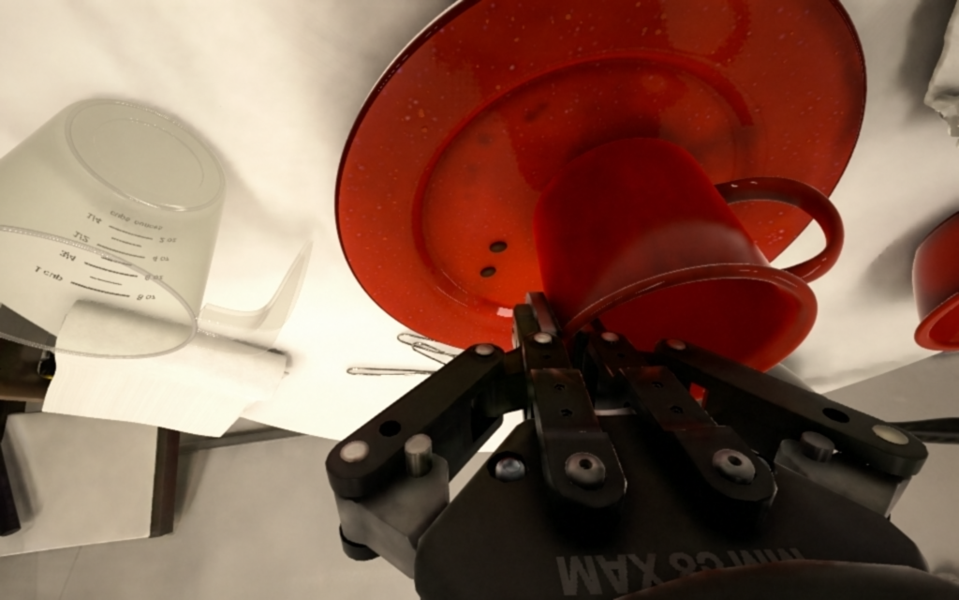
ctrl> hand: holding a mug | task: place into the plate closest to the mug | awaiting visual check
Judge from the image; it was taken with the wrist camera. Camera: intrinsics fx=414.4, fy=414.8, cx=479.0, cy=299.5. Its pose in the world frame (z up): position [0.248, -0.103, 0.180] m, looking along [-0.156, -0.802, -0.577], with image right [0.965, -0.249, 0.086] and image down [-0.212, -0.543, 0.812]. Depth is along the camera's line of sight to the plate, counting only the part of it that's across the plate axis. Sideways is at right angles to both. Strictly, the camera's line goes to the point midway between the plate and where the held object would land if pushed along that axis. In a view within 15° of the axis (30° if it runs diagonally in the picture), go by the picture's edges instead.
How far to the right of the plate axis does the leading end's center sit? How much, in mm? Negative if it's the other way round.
15.1

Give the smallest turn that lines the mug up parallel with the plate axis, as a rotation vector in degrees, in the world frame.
[4, 1, 0]

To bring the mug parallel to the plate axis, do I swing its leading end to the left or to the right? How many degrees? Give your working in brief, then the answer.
Leading end at (614, 212)
50 mm back along its center line: (645, 291)
If it were straight, that would be at (646, 295)
The difference has a component of 0.1 px to the right
At about 2.6 px/mm, that's 0.1 / 2.6 = 0.0 mm
Its back end leans asin(0.0 / 50) = 0° that way
Answer: 0°

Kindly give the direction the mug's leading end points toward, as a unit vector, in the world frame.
[0.01, -0.07, -1.00]

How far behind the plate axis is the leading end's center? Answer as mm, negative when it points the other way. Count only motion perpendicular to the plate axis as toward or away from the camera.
-14.8

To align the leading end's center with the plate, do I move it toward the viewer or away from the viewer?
away

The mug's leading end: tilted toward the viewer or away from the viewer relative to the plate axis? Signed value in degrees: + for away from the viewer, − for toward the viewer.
4

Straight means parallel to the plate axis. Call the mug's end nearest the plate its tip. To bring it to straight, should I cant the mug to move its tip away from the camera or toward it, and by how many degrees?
Tip toward the camera, 4°

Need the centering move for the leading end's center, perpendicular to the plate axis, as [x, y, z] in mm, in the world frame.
[-11.7, -17.6, 0.0]

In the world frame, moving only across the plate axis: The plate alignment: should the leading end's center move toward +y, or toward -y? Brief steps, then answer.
Move to the right ≈ -15.1 mm, along [0.98, 0.21, 0.00]
Move away from the viewer ≈ 14.8 mm, along [0.21, -0.98, 0.00]
y: -15.1 × 0.21 + 14.8 × -0.98 = -17.7 mm
Answer: -y

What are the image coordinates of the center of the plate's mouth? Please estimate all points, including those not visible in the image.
(586, 227)

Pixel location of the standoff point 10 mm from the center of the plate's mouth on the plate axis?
(590, 241)

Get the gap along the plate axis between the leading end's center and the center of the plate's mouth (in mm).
10.5 mm

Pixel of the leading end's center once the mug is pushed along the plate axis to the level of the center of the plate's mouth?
(608, 197)
